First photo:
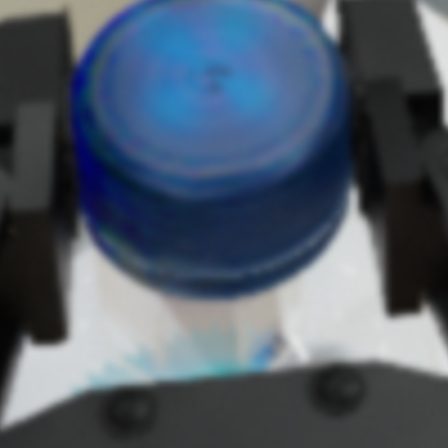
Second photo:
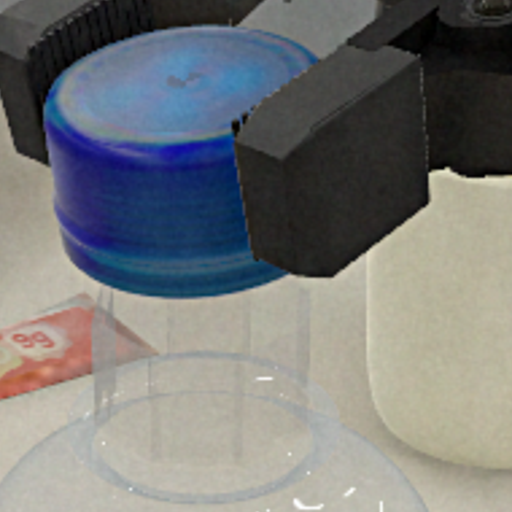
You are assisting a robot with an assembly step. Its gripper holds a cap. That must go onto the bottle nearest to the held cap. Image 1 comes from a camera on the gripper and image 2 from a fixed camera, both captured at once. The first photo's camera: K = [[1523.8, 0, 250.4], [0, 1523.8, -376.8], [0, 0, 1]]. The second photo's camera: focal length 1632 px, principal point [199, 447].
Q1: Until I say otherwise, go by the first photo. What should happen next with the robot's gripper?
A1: Swing the cap's tail end 7.2 degrees toward the camera, pivoting on its bottom. Shift the cap 2 mm left and 2 mm away from the camera. Then slide it straight on.
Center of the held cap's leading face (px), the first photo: [215, 181]
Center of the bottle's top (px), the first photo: [199, 212]
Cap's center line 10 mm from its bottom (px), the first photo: [212, 121]
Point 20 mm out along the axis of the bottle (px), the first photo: [194, 114]
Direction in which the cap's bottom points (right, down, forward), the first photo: [0.02, 0.86, 0.52]
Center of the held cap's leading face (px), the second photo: [200, 222]
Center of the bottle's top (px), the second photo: [202, 308]
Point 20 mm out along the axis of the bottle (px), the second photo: [200, 143]
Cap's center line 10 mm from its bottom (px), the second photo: [192, 143]
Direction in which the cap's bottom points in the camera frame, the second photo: [0.09, 0.78, 0.62]
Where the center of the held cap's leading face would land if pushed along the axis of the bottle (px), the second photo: [201, 296]
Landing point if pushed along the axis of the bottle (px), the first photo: [216, 225]

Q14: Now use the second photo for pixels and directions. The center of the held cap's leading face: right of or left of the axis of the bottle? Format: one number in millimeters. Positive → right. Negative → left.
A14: 0

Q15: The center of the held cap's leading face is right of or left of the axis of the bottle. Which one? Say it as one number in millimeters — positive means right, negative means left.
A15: 0
